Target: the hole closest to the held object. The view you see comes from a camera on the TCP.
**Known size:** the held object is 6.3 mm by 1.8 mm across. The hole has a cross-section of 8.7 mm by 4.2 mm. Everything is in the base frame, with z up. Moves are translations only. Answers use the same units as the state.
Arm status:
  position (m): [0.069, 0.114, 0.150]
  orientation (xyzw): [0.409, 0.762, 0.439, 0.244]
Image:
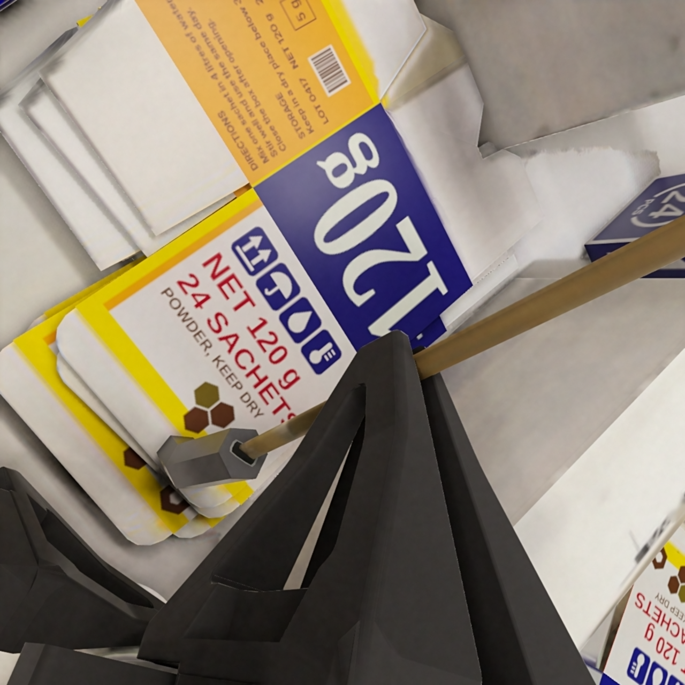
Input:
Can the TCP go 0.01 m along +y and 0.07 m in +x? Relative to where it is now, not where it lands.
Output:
[0.070, 0.010, 0.000]
